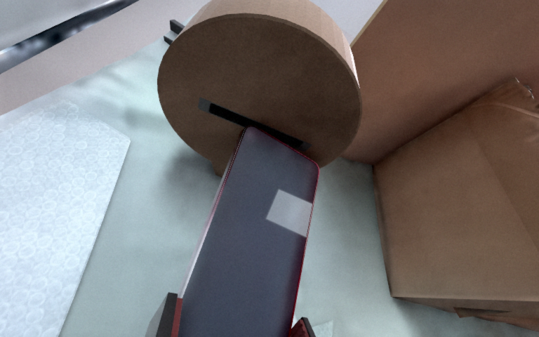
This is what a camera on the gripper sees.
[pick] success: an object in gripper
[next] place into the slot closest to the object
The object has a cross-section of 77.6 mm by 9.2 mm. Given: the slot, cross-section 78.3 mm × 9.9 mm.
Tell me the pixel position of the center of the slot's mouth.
(258, 127)

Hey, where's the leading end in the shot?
(284, 146)

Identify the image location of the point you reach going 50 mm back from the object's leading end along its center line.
(269, 203)

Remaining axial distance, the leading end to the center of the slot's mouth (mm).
4 mm

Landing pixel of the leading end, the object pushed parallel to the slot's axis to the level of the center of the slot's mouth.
(285, 143)

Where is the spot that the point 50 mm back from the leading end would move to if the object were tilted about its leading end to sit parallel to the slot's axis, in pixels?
(278, 201)

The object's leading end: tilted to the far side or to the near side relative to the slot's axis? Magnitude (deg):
Near side, 10 degrees

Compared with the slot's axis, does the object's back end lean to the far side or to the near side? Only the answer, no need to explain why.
Far side

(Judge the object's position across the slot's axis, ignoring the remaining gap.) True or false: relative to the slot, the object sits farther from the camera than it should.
True

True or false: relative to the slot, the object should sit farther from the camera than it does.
False

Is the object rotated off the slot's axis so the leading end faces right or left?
Right

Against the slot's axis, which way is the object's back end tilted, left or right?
Left

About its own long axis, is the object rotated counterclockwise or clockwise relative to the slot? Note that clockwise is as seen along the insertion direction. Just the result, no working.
Clockwise
